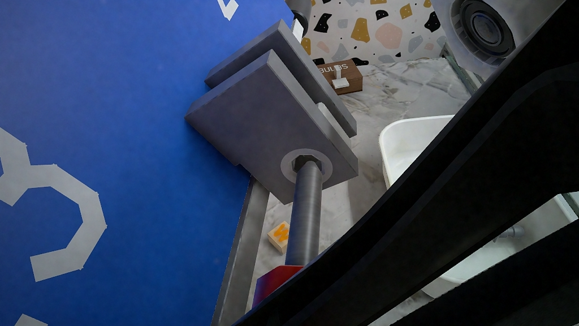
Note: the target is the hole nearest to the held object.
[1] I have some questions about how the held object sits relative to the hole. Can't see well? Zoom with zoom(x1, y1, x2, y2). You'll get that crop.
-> zoom(240, 80, 400, 240)
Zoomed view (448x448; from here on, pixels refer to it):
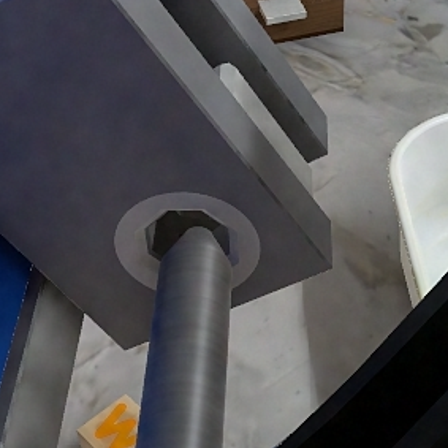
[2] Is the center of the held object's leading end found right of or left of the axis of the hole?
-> right
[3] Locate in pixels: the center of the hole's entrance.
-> (186, 247)
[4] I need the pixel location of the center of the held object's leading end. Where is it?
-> (198, 235)
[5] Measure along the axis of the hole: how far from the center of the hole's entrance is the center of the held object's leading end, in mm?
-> 6.2 mm
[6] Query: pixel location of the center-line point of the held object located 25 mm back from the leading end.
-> (179, 442)
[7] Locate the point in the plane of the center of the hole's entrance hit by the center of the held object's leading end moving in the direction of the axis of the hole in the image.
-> (203, 194)
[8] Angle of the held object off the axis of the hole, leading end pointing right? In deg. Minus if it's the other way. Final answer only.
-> 0
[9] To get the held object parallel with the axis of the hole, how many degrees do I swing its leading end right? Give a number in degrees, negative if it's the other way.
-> 0
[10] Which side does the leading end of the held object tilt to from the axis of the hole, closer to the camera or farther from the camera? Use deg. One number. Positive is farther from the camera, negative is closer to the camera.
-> +1
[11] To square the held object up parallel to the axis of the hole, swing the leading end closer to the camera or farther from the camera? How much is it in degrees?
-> closer, 1°
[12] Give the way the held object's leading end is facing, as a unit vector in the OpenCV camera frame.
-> [0.11, -0.67, 0.74]
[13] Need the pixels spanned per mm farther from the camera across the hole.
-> 6.5
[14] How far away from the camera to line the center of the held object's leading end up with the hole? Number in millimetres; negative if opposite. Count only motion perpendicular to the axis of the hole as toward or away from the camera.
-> +7.9
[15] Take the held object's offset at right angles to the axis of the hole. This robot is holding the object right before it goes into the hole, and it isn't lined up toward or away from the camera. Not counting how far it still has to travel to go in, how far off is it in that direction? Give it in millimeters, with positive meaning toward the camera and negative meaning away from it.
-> +7.9 mm
